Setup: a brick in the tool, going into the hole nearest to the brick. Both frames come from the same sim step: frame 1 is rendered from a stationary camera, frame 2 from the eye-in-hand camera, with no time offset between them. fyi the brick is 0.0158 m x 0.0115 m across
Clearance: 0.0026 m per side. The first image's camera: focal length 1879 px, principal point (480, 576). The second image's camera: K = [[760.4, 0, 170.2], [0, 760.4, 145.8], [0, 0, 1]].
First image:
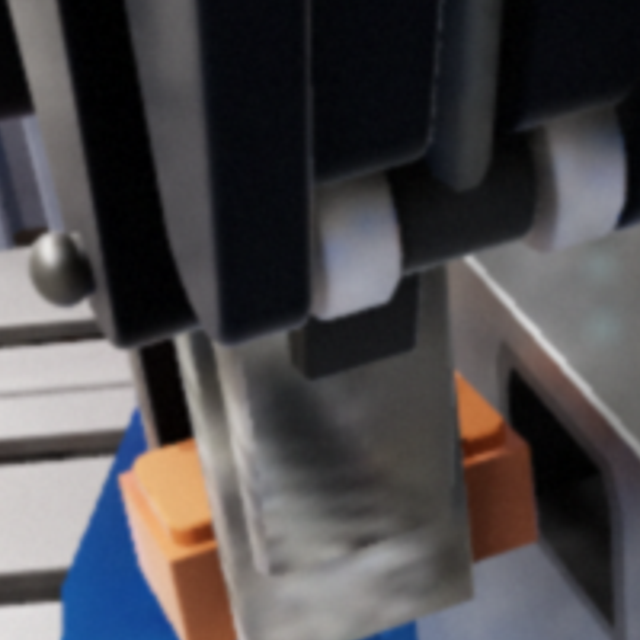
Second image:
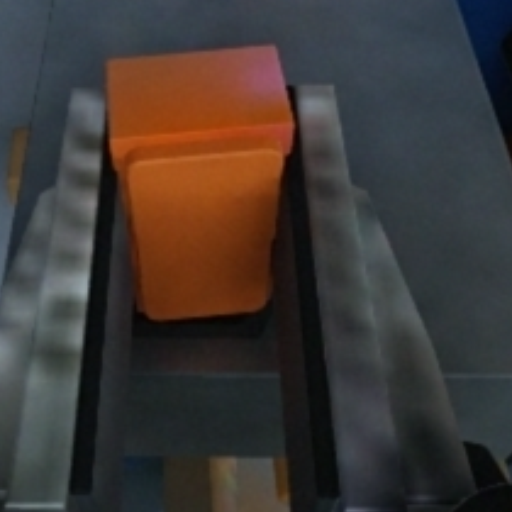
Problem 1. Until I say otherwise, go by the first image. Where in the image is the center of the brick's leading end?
(496, 444)
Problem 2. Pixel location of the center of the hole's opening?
(558, 492)
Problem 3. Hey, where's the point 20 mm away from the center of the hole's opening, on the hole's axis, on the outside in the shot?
(348, 561)
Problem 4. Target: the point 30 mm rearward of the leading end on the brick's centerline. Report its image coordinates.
(171, 548)
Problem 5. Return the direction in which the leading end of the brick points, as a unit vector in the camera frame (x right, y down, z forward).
[0.91, -0.31, 0.29]
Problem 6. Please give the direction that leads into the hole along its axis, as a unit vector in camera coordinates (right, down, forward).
[0.91, -0.31, 0.27]
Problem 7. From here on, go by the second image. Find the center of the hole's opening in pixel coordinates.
(170, 263)
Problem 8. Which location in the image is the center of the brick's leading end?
(200, 277)
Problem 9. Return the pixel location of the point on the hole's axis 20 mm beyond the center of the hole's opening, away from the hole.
(166, 167)
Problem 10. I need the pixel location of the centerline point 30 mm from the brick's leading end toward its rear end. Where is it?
(197, 111)
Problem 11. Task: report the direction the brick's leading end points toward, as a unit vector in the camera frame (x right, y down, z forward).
[0.04, 0.63, 0.78]
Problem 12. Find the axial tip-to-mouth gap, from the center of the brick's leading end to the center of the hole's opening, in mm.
4.1 mm
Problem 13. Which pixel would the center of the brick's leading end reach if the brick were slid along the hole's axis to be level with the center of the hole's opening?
(200, 293)
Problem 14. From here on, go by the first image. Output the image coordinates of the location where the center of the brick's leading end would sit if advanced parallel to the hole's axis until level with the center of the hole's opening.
(538, 431)
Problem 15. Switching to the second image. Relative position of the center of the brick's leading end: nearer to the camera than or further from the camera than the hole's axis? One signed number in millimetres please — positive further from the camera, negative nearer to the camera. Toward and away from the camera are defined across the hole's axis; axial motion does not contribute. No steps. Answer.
-4.3
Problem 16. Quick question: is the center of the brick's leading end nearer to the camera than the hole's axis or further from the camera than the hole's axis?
nearer
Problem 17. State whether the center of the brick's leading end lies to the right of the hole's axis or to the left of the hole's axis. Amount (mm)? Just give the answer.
right, 3.7 mm
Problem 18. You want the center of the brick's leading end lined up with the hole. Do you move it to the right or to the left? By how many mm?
left, 3.7 mm
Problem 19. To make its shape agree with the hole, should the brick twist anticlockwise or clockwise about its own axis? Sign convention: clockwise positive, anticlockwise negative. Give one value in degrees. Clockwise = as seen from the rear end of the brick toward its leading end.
6
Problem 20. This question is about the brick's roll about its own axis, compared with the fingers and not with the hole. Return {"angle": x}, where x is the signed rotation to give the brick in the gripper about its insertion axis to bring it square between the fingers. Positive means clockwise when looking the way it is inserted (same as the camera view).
{"angle": 6}
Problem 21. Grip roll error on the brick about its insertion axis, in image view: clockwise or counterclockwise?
counterclockwise
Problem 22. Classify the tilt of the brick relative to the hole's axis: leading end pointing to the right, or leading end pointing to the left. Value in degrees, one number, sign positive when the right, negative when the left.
1
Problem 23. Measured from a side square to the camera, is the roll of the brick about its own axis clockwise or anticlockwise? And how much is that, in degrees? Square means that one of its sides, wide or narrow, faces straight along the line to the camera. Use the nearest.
anticlockwise, 5 degrees
